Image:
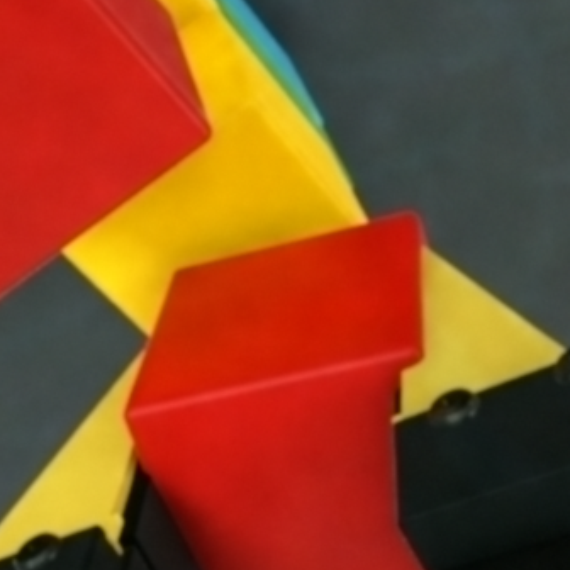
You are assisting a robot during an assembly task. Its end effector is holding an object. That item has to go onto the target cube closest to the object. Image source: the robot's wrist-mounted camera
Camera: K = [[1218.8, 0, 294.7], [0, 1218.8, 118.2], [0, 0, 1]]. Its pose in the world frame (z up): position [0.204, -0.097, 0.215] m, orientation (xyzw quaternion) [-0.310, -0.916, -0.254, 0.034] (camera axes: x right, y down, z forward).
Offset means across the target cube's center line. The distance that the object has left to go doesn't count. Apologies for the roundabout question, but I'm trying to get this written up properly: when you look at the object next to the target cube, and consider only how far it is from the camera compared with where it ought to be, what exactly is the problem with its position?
It's too far from the camera
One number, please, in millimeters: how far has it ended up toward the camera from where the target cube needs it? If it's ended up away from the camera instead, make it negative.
-10 mm
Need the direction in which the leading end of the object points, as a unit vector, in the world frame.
[-0.19, 0.25, -0.95]
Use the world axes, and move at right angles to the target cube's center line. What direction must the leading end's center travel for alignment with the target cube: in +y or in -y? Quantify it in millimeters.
12 mm -y
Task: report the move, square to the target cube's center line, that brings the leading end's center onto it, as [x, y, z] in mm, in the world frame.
[4.0, -12.4, 0.0]
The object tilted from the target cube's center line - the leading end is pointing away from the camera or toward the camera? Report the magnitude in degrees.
11° away
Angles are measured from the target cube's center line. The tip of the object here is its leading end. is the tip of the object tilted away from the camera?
yes
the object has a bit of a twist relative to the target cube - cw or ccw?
cw
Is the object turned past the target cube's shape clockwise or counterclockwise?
clockwise
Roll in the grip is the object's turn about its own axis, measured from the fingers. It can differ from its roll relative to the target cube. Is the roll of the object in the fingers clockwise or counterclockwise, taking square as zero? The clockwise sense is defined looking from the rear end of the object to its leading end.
Clockwise
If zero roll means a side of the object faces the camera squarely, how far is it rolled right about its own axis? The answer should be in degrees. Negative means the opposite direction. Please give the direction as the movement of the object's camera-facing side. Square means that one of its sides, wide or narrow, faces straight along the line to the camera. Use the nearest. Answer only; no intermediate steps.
-22
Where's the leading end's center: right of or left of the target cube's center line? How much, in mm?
8 mm right
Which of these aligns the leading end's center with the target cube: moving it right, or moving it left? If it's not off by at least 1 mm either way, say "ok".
Left
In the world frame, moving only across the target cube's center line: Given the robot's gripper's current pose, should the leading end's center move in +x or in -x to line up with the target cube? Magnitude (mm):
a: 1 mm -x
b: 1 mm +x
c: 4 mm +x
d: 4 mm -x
c
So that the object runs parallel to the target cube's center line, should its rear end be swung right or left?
Right
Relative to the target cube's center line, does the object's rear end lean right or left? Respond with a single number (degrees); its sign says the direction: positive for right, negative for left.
-15
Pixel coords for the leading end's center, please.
[328, 345]
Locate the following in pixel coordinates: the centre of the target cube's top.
[226, 251]
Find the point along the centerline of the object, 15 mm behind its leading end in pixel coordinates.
[320, 419]
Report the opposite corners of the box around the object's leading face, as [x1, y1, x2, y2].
[170, 206, 481, 470]
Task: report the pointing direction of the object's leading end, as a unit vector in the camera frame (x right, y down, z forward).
[0.08, -0.36, 0.93]
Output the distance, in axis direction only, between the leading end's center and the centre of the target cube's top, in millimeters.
11
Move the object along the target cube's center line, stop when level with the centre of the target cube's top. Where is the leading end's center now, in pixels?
[307, 294]
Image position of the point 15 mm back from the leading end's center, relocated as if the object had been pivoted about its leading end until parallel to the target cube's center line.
[361, 428]
